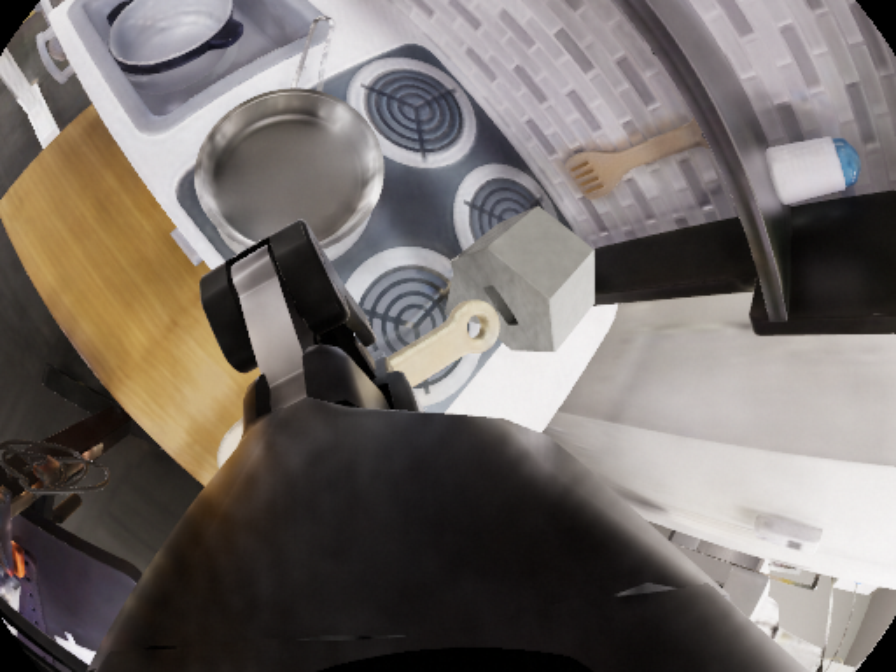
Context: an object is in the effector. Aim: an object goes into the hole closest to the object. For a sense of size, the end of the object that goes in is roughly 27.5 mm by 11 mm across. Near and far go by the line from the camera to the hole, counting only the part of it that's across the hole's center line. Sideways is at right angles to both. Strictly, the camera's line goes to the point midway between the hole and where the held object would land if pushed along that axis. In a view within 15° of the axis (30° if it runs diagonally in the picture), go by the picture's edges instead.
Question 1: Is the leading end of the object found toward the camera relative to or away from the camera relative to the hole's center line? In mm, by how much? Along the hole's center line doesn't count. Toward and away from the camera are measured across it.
9.5 mm toward
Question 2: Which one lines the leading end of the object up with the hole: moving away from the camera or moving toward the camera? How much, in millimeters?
9.5 mm away
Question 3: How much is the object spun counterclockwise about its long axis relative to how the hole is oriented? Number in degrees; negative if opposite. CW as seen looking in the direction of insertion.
-4
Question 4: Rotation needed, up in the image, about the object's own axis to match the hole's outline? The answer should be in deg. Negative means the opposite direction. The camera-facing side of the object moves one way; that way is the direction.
4
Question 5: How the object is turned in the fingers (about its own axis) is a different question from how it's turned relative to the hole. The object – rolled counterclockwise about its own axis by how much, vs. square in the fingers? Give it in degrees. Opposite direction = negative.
-3
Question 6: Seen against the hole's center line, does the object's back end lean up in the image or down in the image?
Up
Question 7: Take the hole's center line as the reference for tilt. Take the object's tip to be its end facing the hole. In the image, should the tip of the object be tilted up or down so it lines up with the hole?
up
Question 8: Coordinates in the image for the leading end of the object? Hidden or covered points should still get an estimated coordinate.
(493, 314)
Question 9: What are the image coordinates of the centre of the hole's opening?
(501, 306)
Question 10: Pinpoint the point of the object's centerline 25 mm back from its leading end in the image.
(456, 336)
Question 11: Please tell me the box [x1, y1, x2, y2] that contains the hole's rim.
[482, 284, 520, 325]
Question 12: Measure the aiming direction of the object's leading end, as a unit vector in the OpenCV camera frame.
[0.81, -0.48, 0.35]
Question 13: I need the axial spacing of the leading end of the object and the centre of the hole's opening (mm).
12.7
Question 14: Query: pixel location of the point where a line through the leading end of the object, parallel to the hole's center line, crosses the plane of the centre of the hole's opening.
(507, 300)
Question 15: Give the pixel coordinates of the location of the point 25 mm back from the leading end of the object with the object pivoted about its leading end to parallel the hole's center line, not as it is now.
(462, 344)
